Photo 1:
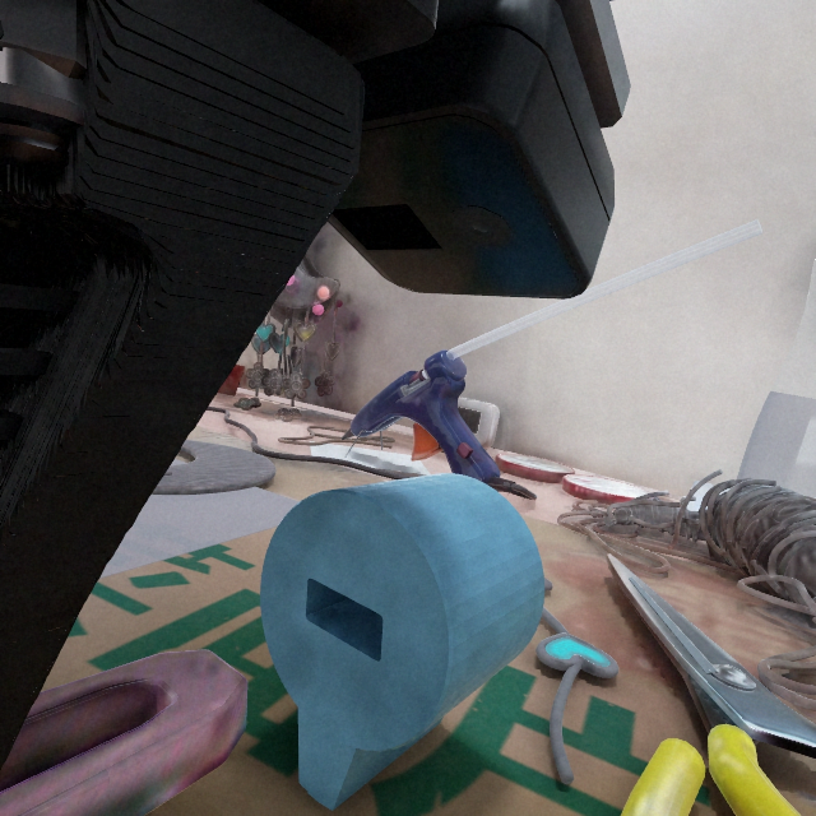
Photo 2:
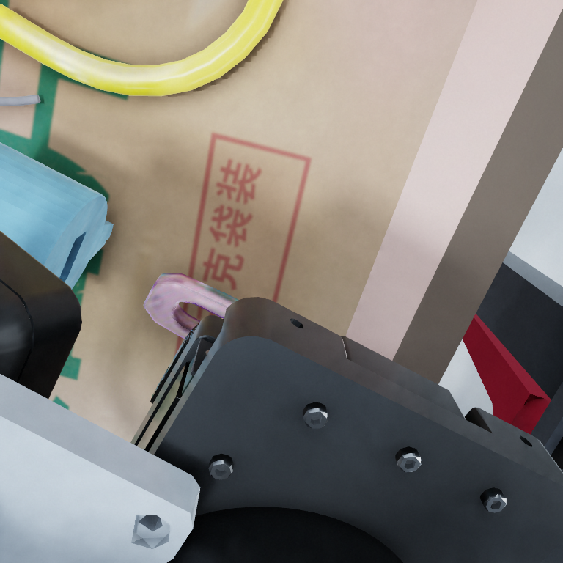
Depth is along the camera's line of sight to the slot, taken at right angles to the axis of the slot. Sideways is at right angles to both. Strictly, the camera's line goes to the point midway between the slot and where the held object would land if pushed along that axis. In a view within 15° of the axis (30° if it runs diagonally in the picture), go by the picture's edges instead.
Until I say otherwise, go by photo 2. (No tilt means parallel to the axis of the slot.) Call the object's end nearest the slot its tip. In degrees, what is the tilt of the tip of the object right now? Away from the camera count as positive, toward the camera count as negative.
-2°
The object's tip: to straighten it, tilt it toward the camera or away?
Away, by 2°.
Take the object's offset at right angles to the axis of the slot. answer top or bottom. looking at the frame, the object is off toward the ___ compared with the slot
top
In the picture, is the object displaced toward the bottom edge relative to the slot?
No
